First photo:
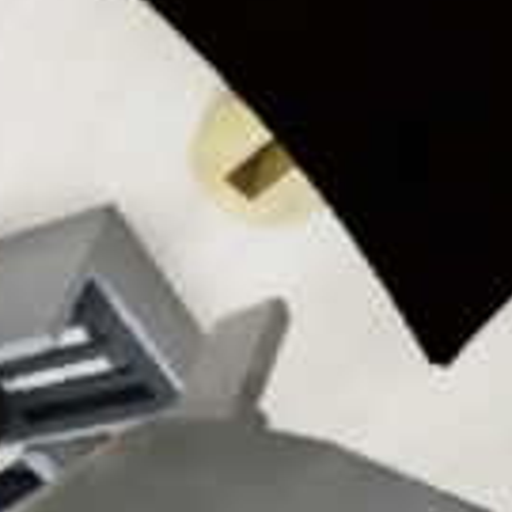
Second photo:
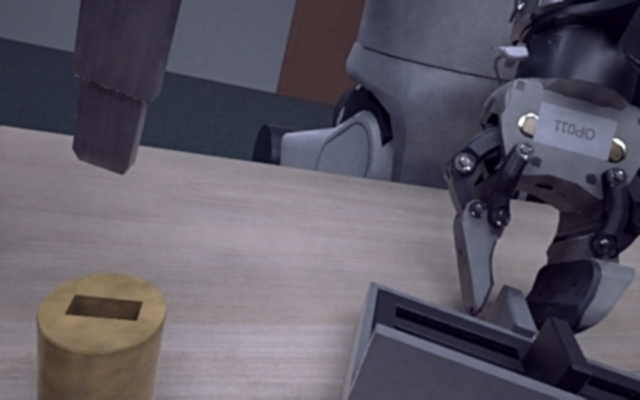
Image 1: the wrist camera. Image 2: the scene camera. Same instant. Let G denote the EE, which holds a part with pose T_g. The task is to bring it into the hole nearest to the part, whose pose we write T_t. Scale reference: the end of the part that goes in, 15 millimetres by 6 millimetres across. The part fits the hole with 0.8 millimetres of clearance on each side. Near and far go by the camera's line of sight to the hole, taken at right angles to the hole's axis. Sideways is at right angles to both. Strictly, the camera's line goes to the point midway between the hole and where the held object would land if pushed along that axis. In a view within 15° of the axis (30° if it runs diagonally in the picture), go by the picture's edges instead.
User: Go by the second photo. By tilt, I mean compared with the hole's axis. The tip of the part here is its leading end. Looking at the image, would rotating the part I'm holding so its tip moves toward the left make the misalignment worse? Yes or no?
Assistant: Yes

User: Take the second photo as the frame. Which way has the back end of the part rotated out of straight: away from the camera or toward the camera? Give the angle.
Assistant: Toward the camera, 9°

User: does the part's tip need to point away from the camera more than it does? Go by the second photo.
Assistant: no

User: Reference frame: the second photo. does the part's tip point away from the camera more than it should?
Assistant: yes

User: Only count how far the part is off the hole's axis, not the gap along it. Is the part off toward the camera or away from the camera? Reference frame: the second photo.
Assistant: away from the camera

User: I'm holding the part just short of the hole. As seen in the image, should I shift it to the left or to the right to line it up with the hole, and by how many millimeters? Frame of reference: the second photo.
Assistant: To the right, 2.6 mm

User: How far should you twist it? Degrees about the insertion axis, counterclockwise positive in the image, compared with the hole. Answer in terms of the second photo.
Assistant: +8
